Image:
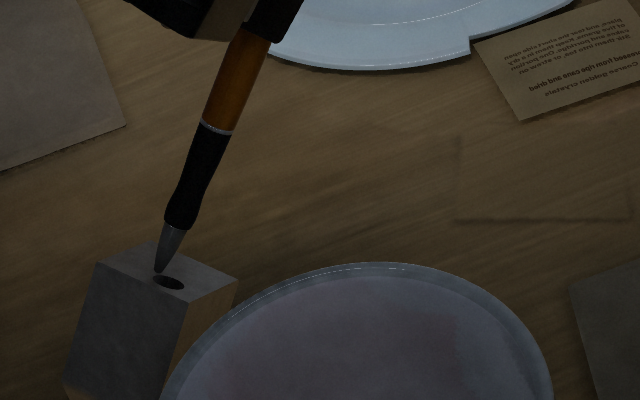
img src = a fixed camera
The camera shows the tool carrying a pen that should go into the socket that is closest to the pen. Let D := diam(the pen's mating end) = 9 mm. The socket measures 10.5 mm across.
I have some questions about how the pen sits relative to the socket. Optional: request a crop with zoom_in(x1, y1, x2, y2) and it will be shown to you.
zoom_in(70, 190, 210, 330)
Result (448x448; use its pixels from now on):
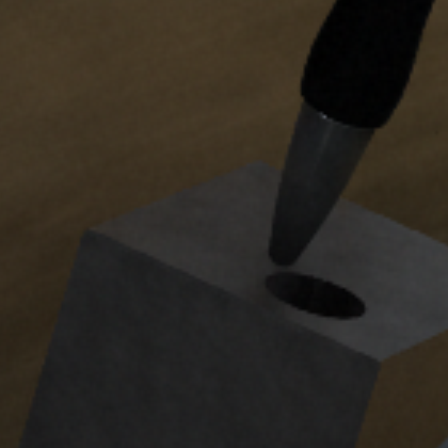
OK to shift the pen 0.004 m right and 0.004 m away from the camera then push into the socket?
Not yet. That move goes the wrong way. Swing the pen's back end 4.7° left, pivoting on its leading end. Move the pen 0.004 m right and 0.004 m toward the camera. Then push it straight in.
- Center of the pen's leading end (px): (279, 261)
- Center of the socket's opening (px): (315, 295)
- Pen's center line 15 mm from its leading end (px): (333, 130)
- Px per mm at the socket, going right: 10.2
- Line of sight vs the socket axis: 70.3°
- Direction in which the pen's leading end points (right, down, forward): [-0.37, 0.87, 0.31]
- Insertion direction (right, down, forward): [-0.30, 0.91, 0.29]
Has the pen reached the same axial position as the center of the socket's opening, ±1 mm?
Yes
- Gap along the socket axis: 0.001 m
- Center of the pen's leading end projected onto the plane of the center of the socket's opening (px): (277, 268)
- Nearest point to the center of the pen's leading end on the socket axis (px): (317, 289)
